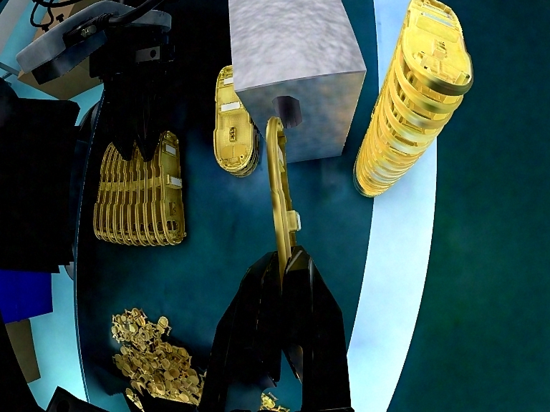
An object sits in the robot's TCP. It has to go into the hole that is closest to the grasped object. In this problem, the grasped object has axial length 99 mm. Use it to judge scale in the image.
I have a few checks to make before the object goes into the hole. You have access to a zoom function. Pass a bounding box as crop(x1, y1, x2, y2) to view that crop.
crop(140, 60, 410, 330)
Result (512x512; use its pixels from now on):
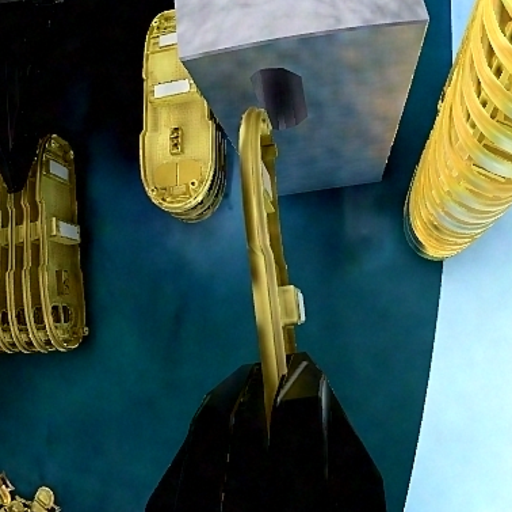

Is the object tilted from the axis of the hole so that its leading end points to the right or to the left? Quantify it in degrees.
0 degrees

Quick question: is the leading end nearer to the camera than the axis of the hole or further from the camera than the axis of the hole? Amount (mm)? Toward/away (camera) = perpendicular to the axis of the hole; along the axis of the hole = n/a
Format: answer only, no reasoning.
2 mm nearer

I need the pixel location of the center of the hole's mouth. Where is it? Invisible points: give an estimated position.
(282, 101)

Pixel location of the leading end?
(256, 115)

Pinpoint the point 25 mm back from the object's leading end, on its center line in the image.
(269, 215)

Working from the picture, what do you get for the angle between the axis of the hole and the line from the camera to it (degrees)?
65

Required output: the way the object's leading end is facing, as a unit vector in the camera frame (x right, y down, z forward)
[-0.11, -0.99, 0.09]

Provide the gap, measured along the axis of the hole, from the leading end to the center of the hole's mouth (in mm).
4

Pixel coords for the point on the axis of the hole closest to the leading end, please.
(284, 114)

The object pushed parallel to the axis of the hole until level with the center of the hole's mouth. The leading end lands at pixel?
(254, 102)

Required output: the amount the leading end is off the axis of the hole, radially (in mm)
7
